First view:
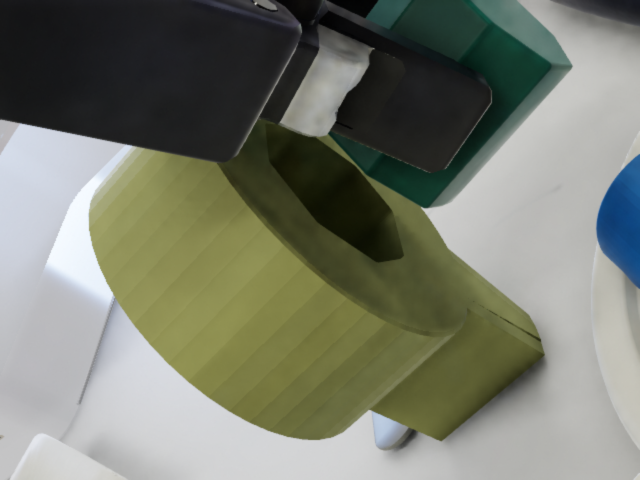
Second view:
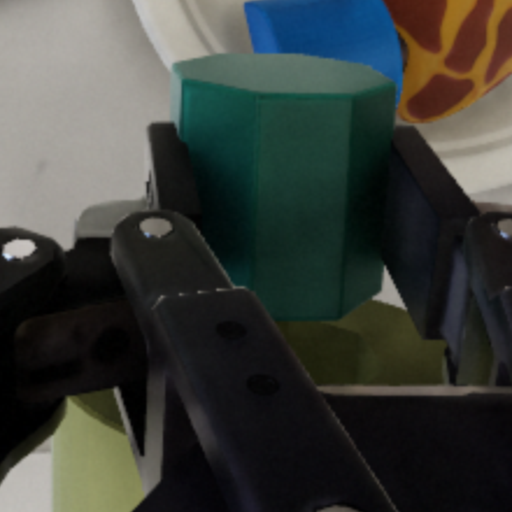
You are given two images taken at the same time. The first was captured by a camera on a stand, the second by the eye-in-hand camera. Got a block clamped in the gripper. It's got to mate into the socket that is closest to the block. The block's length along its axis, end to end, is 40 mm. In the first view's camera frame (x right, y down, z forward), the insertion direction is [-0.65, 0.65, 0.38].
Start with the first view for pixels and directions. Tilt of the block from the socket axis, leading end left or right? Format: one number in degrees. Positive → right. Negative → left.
+5
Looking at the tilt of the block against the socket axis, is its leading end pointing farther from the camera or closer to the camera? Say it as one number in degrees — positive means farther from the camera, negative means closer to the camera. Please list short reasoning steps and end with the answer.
Leading end at [382, 149]
30 mm back along its center line: [470, 43]
If it were straight, that would be at [479, 50]
The difference has a component of 1.0 px closer to the camera
At about 0.78 px/mm, that's 1.0 / 0.78 = 1.3 mm
Its tail end leans asin(1.3 / 30) = 2° that way, so its leading end points farther from the camera
So: +2
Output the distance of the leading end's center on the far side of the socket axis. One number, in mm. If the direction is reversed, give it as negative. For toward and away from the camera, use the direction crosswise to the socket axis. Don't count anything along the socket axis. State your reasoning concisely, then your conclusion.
The first view: leading end at [382, 149], socket at [337, 191]
The second view: leading end at [270, 277], socket at [266, 351]
Let g be the gap along the axis, d the offset away from the first view's camera, and s the offset to the right in the first view
s ≈ 0.5 mm
In the first view it looks 13.5 mm out along the axis: 0.94 g + 0.34 d = 13.5
In the second view it looks 0.3 mm across the axis (right is positive): -0.97 d + 0.24 s = 0.3
Solving: g = 14.4 mm, d = -0.2 mm
So: -0.2
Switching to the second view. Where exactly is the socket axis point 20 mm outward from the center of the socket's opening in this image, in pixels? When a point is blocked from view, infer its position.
[269, 250]
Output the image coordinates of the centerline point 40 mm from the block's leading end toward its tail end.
[280, 70]
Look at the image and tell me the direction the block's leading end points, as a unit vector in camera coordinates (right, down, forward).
[-0.01, 0.97, 0.22]
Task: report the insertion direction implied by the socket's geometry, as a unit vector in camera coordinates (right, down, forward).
[-0.01, 0.99, 0.13]
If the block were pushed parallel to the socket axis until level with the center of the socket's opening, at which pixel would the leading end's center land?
[267, 350]
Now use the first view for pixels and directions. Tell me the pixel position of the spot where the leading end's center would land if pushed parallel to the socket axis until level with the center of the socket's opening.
[339, 193]
